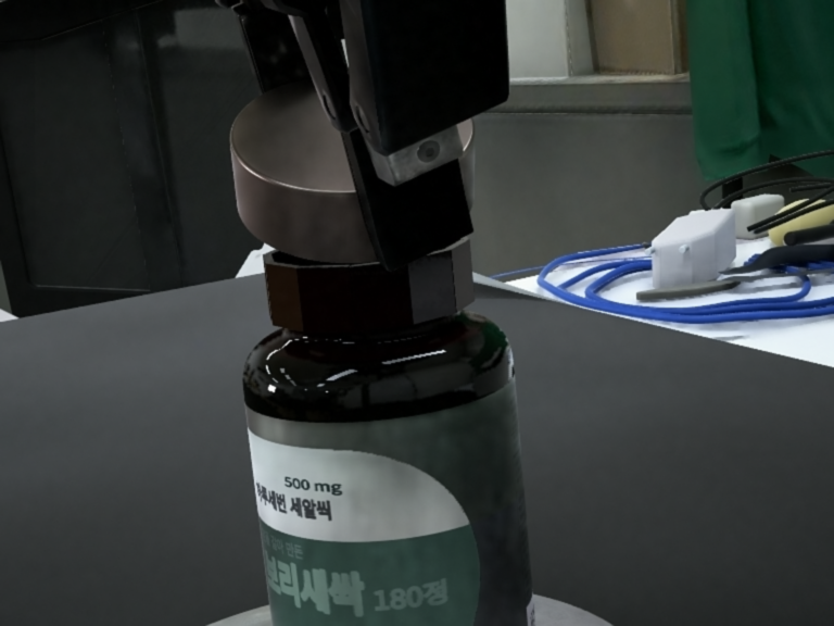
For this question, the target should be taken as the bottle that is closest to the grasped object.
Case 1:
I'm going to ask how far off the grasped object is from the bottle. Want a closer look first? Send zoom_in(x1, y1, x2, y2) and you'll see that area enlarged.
zoom_in(120, 30, 490, 400)
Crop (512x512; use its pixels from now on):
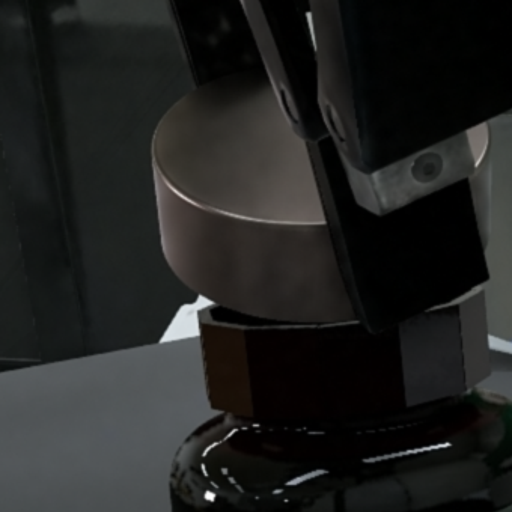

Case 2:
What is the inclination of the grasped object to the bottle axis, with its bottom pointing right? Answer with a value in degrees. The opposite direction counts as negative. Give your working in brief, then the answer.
Bottom at [326, 229]
10 mm back along its center line: [323, 177]
If it were straight, that would be at [320, 169]
The difference has a component of 2.8 px right
At about 6.11 px/mm, that's 2.8 / 6.11 = 0.5 mm
Its rear end leans asin(0.5 / 10) = 3° that way, so its bottom points left
Answer: -3

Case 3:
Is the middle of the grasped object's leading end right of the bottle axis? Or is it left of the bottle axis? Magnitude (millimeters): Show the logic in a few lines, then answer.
Bottom at [326, 229], bottle at [339, 299]
Gap along the axis ≈ 11.9 mm
Pushed straight on, it lands at [333, 299]
Its miss has a component of 5.8 px left
Scale that way ≈ 5.99 px/mm
Offset = 5.8 / 5.99 = 1.0 mm
Answer: left, 1.0 mm

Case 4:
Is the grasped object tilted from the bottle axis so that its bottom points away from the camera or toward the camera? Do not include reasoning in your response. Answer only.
away

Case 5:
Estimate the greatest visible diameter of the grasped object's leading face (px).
328 px

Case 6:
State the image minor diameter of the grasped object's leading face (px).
175 px

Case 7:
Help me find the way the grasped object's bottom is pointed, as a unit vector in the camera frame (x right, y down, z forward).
[0.02, 0.80, 0.60]

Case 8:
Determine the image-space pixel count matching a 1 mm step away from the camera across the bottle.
1.0

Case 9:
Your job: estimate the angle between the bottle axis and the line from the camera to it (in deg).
81 degrees
